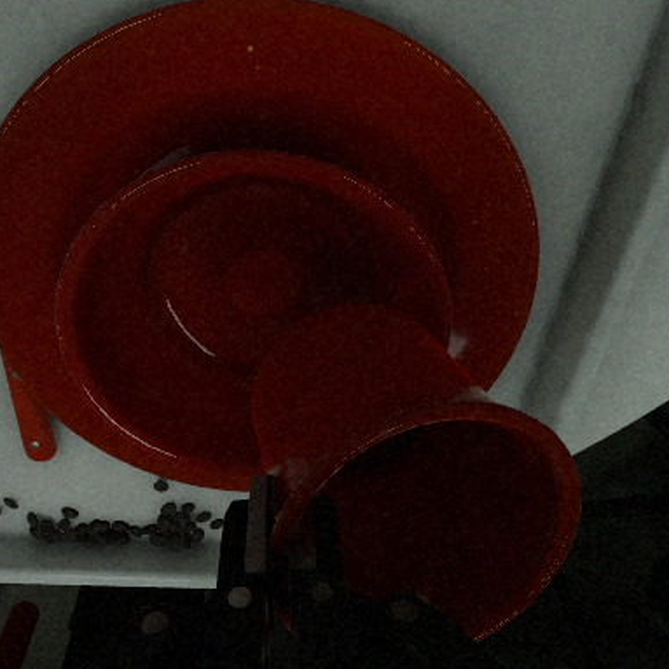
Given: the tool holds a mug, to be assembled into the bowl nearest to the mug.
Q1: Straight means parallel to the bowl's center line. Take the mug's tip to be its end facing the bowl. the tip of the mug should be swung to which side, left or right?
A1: right
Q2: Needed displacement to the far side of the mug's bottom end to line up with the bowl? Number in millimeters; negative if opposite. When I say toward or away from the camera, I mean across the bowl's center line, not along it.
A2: -10
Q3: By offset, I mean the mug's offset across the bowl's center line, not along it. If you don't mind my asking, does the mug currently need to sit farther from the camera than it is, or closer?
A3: closer
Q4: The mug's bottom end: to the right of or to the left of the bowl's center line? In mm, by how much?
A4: right, 37 mm
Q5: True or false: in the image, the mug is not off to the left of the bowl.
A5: True
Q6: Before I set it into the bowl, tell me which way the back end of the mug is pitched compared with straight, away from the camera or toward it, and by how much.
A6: Toward the camera by 9°
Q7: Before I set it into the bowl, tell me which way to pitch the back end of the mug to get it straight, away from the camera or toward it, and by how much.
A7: Away from the camera by 9°
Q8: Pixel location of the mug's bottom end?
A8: [348, 392]
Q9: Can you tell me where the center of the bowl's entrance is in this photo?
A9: [256, 344]
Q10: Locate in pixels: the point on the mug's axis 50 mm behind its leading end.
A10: [392, 474]
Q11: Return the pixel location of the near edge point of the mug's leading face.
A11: [345, 302]
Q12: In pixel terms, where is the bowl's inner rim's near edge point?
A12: [239, 162]
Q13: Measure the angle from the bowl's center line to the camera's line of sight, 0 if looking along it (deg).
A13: 36 degrees
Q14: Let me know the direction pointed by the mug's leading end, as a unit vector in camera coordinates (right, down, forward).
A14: [-0.21, -0.37, 0.90]
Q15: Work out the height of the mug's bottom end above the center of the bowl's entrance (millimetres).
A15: 22 mm
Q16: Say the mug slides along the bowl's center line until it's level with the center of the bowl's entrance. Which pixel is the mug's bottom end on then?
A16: [344, 359]
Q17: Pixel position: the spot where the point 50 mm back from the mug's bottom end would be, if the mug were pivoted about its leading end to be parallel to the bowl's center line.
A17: [363, 494]
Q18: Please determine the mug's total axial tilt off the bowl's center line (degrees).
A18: 14 degrees
